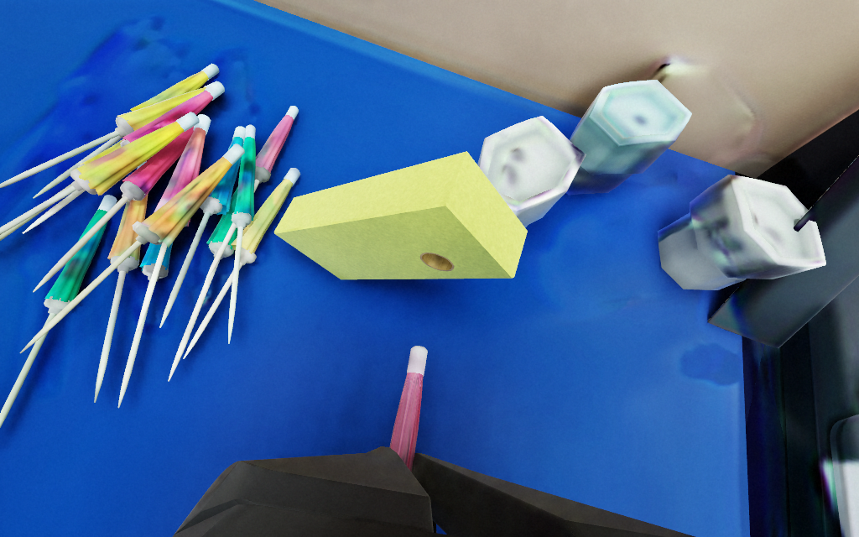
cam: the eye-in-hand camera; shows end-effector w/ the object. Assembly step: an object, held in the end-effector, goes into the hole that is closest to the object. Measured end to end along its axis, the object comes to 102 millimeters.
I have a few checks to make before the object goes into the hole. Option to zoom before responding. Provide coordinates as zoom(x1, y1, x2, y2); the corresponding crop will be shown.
zoom(260, 210, 540, 490)
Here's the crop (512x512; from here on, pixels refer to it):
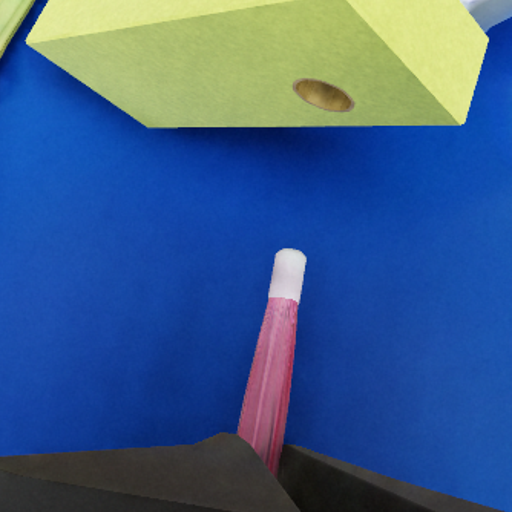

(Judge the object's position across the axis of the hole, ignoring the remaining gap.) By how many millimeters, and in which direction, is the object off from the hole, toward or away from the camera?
2.6 mm toward the camera

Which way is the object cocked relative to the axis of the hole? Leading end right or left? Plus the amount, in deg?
left, 10°

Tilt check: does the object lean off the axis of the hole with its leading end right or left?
left

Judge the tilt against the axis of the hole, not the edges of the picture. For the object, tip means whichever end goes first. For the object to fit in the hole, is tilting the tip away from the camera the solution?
No

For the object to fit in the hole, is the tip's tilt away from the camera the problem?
Yes

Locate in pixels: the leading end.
[292, 250]

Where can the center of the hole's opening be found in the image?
[323, 95]

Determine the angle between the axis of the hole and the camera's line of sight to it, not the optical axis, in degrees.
66°

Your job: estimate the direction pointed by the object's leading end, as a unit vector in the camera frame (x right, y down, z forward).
[0.16, -0.87, 0.46]

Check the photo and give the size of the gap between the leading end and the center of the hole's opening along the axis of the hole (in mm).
29.1 mm

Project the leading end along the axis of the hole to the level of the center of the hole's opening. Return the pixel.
[347, 98]

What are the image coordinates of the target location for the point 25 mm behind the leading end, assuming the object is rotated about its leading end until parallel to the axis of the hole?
[235, 406]

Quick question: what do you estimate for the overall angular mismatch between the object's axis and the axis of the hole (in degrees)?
11°
